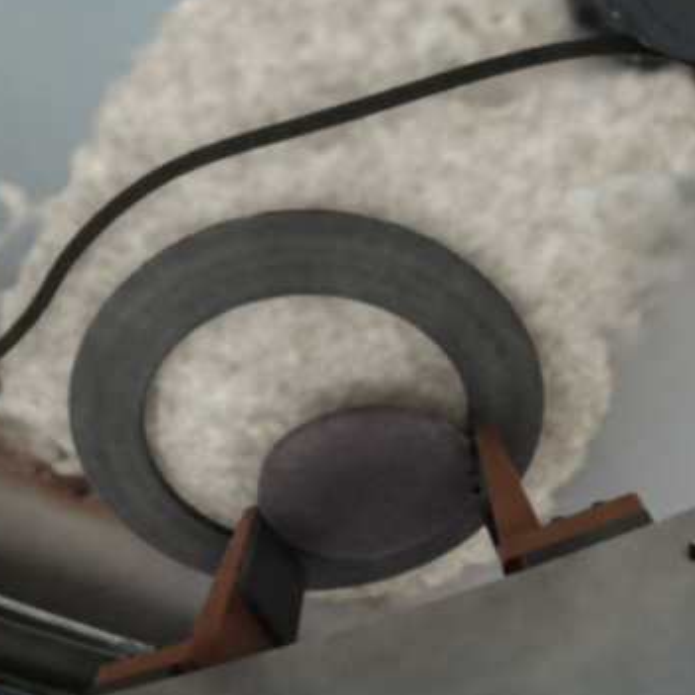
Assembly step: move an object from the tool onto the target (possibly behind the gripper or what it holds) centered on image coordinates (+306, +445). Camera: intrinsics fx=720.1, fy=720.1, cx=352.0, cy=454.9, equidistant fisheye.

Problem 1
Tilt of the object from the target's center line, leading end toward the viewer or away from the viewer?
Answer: Toward
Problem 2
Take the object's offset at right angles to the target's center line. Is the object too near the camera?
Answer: No
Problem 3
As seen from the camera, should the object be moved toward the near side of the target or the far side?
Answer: near
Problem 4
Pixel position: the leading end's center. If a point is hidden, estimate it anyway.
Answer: [366, 481]
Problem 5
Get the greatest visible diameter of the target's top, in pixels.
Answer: 470
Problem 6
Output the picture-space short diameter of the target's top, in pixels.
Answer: 370
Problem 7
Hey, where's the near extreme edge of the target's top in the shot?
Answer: [286, 220]
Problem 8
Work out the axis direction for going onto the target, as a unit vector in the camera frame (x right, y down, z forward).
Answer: [-0.06, -0.66, 0.75]
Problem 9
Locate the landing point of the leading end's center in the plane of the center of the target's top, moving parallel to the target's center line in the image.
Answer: [365, 472]
